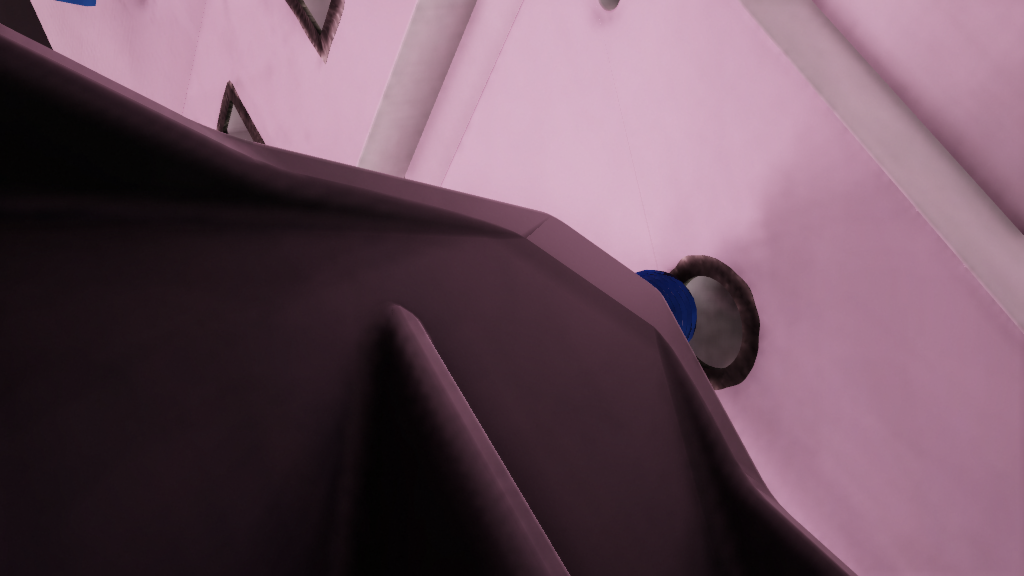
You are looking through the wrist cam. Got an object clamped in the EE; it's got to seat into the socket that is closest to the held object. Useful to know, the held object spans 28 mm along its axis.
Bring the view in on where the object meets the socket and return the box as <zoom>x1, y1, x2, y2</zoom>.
<zoom>560, 170, 780, 390</zoom>
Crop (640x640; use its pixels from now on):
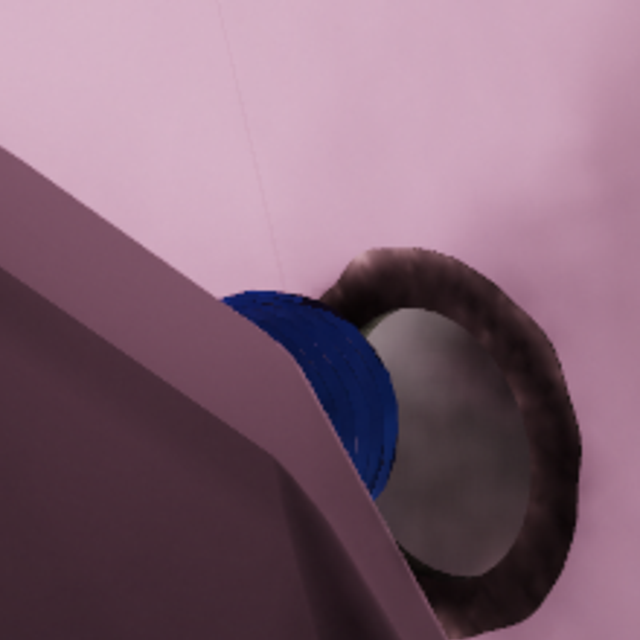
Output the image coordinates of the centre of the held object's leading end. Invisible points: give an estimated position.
(275, 417)
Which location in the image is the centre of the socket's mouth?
(427, 445)
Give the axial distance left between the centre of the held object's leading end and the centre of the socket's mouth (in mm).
3.8
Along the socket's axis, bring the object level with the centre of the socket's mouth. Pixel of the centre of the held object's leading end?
(364, 394)
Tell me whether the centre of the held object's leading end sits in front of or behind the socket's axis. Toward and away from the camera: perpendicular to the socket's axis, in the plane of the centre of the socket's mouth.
behind
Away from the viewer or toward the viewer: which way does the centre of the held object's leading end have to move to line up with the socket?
toward
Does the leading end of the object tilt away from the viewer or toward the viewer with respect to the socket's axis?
away
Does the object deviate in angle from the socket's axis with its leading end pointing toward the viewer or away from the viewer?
away
